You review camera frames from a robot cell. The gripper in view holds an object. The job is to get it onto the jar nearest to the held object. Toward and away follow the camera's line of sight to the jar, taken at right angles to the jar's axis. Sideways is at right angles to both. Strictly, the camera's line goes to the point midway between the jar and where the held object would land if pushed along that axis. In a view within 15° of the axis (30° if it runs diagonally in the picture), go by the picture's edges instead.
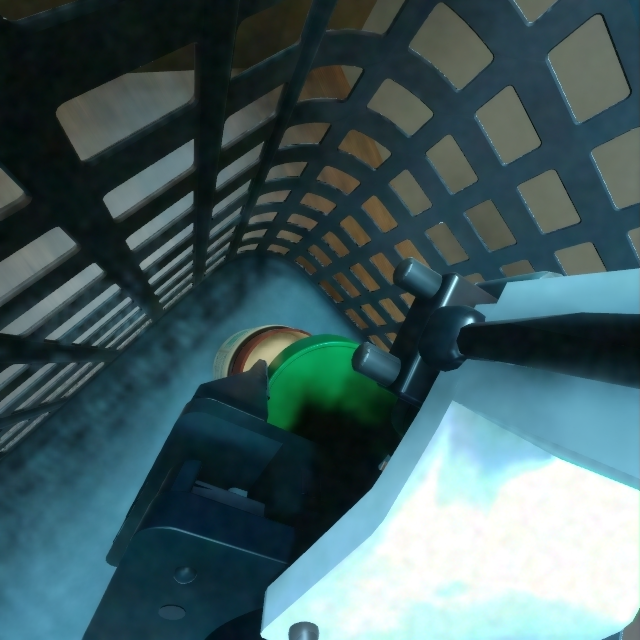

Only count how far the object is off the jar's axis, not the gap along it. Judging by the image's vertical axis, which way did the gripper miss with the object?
Down
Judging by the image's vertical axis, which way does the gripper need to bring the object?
Up
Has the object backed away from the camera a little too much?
Yes
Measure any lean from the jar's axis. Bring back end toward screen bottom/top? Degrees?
Toward screen top, 14°
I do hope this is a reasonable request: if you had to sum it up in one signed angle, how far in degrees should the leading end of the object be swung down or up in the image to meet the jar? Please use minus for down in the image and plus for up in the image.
-14°
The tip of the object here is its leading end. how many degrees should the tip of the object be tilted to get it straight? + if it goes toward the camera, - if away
+12°
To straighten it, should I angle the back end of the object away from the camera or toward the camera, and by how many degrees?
Away from the camera, 12 degrees
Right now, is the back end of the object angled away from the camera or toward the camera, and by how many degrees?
Toward the camera, 12 degrees
